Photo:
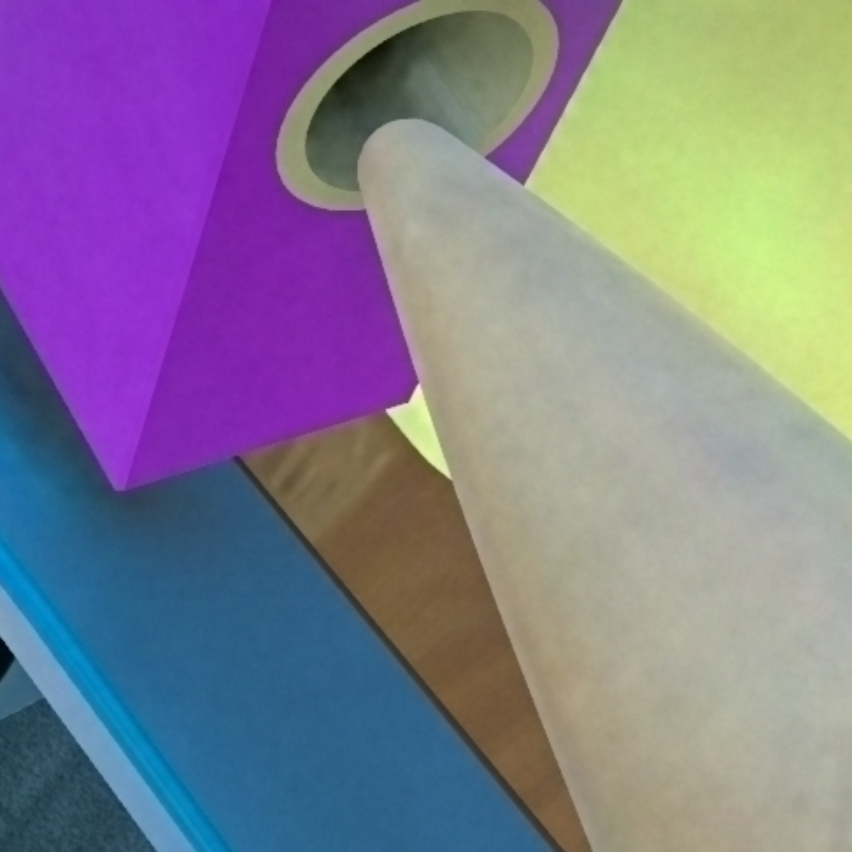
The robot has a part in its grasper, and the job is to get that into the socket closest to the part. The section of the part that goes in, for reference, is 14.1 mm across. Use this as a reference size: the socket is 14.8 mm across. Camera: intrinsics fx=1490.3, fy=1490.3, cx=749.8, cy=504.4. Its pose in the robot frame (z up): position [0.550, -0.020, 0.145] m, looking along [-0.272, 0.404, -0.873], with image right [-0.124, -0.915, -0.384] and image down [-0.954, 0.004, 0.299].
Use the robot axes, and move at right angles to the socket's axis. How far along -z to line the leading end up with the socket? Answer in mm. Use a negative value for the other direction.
9
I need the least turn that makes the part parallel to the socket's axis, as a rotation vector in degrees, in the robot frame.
[2, -5, -5]
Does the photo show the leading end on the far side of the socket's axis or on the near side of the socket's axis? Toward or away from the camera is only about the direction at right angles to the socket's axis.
Near side
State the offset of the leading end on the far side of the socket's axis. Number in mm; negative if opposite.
-9
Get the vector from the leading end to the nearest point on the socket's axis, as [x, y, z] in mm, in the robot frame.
[-3.1, 1.1, -8.7]
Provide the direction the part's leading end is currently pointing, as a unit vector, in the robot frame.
[0.71, 0.64, -0.31]
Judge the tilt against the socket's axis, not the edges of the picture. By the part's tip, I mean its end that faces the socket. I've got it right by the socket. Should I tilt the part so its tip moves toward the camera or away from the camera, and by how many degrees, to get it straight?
Tip toward the camera, 8°
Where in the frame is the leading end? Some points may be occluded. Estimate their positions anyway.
[387, 137]
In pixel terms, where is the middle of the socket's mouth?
[422, 105]
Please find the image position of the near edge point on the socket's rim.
[382, 41]
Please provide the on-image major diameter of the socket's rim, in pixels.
256 px
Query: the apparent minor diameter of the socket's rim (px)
139 px
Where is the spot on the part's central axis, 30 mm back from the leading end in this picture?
[705, 597]
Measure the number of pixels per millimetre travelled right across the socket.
17.3
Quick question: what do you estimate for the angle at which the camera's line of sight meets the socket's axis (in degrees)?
59°
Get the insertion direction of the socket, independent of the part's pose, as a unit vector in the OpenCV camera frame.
[-0.55, -0.81, 0.21]
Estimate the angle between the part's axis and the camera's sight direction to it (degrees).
52°
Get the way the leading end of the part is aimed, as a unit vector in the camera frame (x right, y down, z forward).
[-0.55, -0.76, 0.33]
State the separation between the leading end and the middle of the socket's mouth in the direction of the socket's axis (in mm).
6 mm
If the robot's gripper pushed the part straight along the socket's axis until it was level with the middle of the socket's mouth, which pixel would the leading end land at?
[332, 52]
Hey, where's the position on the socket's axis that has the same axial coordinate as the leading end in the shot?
[473, 182]
